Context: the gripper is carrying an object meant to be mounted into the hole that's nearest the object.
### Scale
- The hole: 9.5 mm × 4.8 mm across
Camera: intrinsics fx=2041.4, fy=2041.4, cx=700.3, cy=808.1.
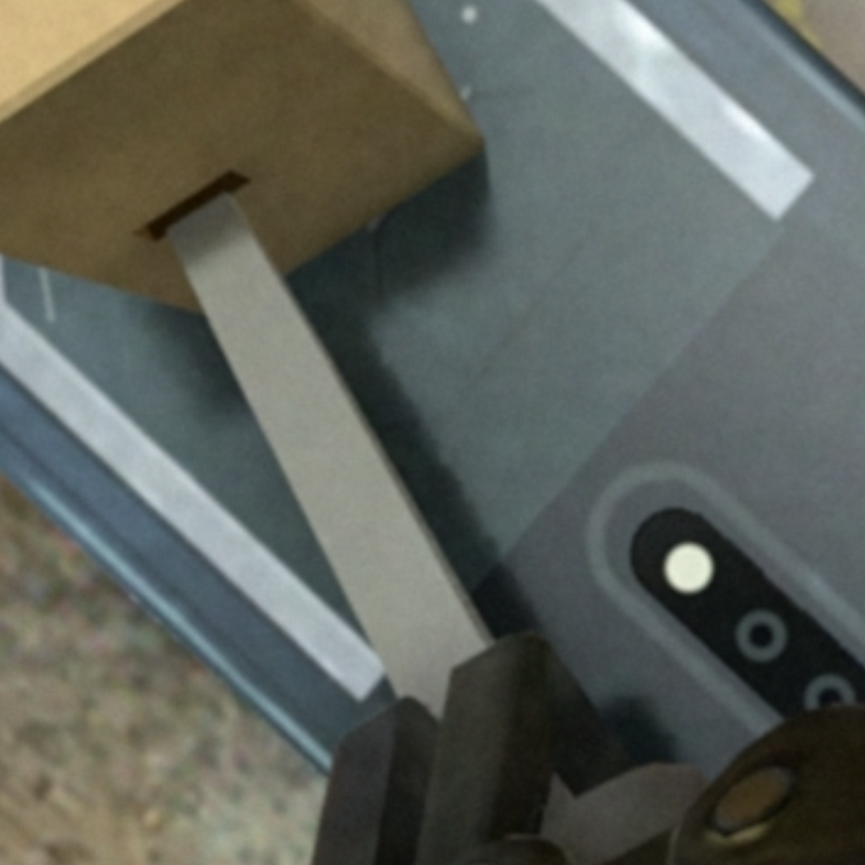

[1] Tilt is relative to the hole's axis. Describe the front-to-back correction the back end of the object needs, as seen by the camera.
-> Leaning away from the camera
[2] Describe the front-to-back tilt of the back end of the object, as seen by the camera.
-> Leaning toward the camera
